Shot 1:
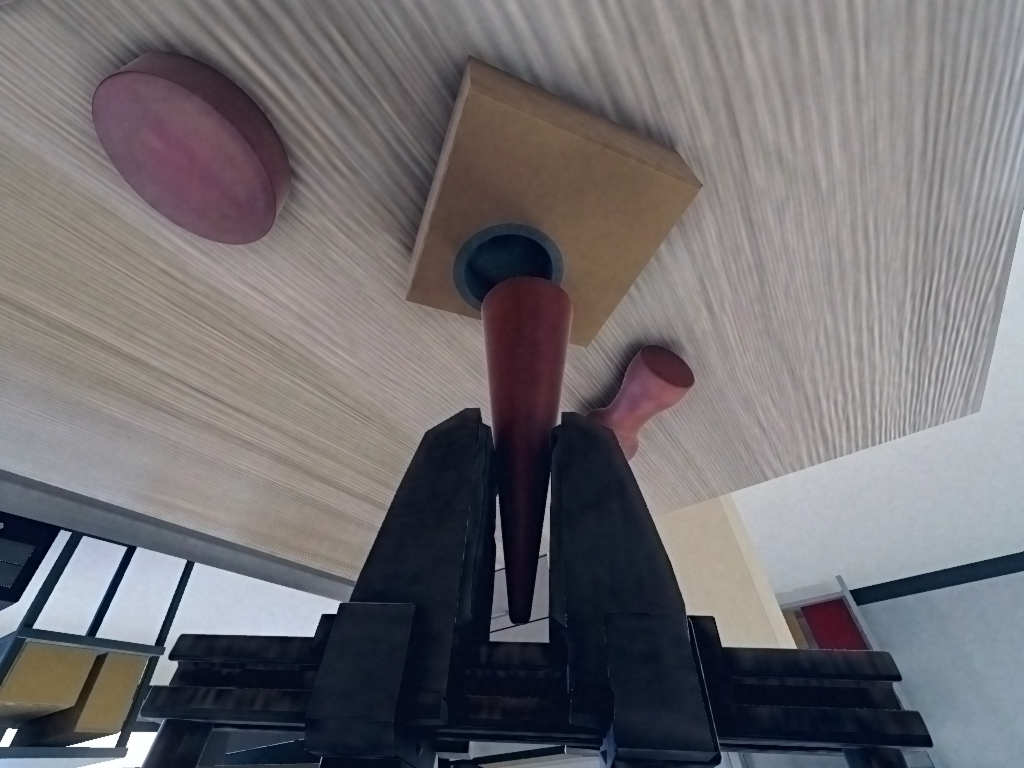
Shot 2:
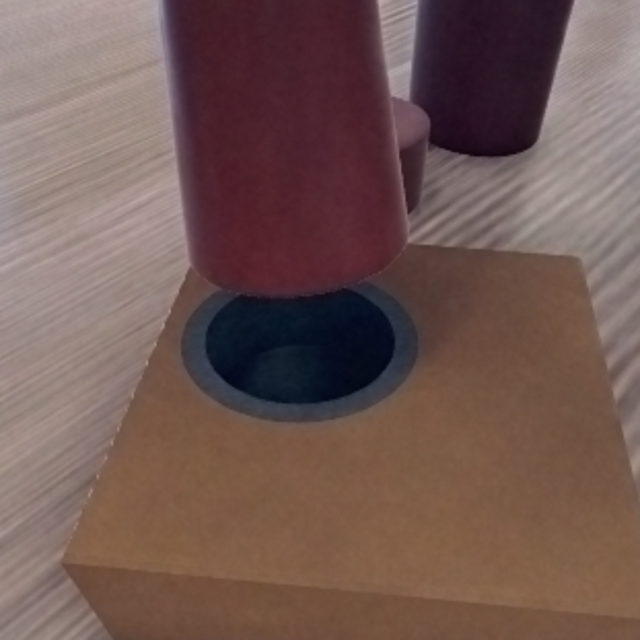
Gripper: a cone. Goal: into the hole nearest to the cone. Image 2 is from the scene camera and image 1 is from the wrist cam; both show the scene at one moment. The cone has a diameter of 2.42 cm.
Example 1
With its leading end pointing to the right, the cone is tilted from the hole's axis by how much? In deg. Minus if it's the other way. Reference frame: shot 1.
6
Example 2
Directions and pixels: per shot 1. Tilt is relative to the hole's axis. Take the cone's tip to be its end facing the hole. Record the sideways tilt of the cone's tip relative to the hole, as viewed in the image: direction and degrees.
Right, 6°
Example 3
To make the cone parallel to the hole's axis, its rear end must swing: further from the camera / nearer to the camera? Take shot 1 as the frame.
nearer
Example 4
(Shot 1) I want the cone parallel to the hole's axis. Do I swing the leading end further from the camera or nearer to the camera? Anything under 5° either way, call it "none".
none
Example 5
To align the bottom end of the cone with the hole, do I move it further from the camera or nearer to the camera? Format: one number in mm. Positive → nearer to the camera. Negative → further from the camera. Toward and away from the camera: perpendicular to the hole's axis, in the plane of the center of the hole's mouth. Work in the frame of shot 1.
1.1
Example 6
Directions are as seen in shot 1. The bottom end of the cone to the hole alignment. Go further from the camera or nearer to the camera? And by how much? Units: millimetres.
nearer, 1.1 mm
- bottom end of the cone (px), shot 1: (526, 311)
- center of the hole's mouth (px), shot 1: (508, 274)
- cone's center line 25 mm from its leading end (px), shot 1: (526, 386)
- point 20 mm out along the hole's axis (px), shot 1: (514, 320)
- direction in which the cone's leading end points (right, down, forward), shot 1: [0.03, -0.79, 0.61]
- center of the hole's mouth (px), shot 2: (300, 336)
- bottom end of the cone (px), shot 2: (298, 240)
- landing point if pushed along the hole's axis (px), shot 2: (303, 355)
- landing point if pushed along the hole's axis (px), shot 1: (521, 275)
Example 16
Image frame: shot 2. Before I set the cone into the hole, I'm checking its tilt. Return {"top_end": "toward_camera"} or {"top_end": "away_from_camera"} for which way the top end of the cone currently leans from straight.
{"top_end": "away_from_camera"}
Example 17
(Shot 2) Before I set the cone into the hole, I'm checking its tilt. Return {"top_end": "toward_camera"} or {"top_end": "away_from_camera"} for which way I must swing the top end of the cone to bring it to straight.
{"top_end": "toward_camera"}
